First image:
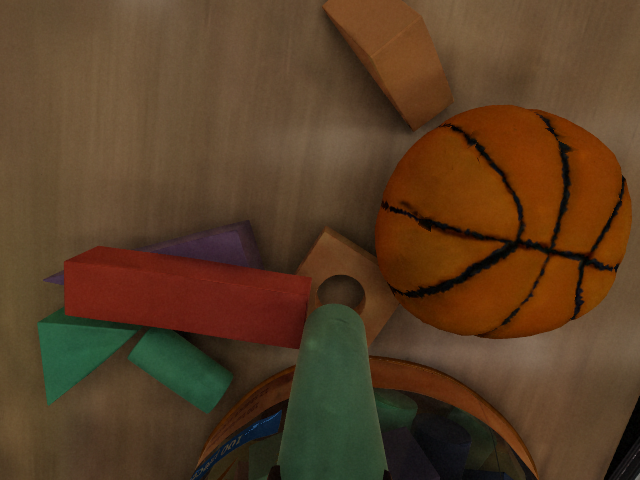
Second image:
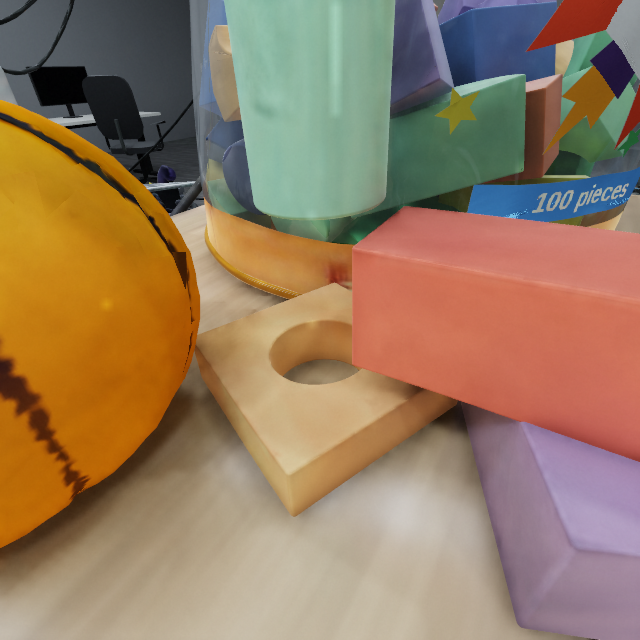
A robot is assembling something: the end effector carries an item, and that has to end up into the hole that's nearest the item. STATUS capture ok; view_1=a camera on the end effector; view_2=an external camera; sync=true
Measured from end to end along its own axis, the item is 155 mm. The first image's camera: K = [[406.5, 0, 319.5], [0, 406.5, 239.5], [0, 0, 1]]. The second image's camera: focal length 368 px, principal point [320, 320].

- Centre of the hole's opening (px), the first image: [339, 299]
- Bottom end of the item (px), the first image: [334, 331]
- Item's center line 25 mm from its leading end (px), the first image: [334, 352]
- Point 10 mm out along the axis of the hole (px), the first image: [339, 305]
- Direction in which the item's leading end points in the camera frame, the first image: [0.04, -0.22, 0.97]
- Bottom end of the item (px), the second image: [319, 199]
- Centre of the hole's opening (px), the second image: [320, 349]
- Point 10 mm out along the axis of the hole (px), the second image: [319, 327]
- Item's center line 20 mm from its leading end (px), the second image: [315, 119]
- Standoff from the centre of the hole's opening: 56 mm
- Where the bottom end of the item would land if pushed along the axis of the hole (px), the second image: [325, 354]
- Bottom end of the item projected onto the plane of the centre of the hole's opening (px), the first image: [336, 296]
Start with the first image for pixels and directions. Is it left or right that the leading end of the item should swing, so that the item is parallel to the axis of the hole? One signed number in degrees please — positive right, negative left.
1
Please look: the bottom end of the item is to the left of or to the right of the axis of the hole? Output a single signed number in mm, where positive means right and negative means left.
-3
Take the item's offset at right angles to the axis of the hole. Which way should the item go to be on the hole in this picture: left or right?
right
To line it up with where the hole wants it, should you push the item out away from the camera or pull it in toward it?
Push out
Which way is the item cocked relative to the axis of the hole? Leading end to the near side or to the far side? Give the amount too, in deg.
1 degree to the far side
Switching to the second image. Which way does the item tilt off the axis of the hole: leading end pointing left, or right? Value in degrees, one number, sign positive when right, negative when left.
1
